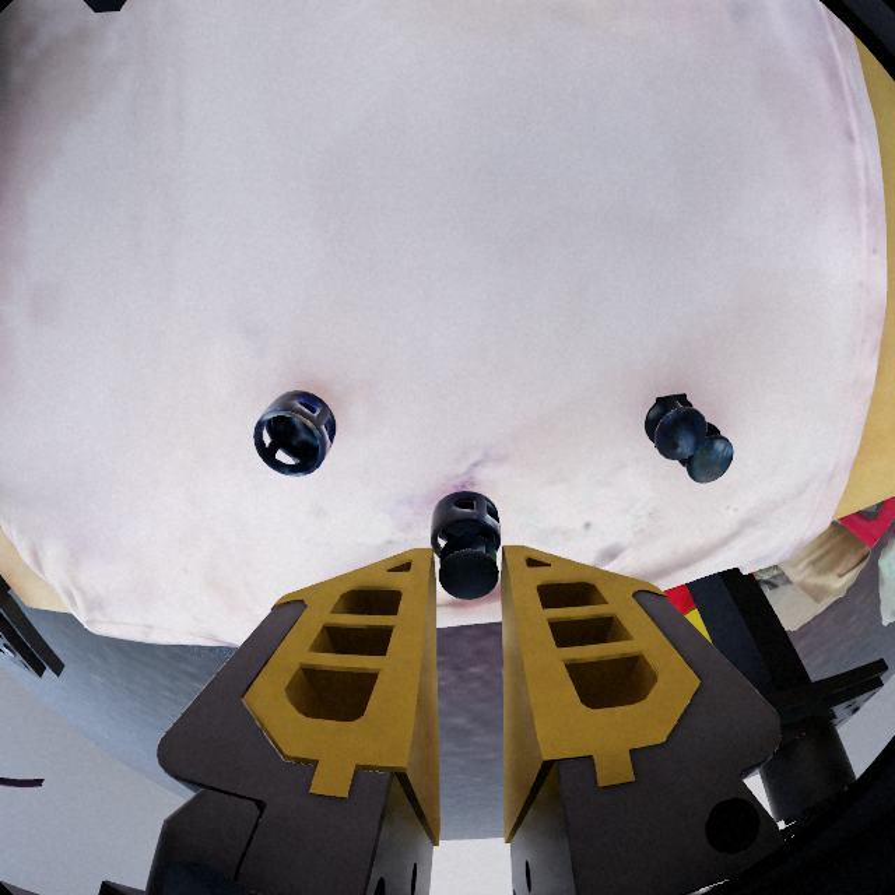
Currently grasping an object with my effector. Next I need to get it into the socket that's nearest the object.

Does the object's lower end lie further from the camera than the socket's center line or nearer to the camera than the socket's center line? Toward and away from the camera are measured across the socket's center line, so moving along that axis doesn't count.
further
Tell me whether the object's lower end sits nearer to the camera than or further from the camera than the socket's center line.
further
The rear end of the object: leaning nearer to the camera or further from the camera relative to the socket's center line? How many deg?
nearer, 11°
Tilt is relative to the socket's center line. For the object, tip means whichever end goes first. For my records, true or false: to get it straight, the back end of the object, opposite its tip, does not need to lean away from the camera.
False
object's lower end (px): [468, 558]
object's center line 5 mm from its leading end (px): [468, 570]
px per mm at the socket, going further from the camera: 3.1
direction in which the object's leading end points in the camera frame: [0.02, -0.34, 0.94]
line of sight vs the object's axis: 34°
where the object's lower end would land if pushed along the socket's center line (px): [468, 552]
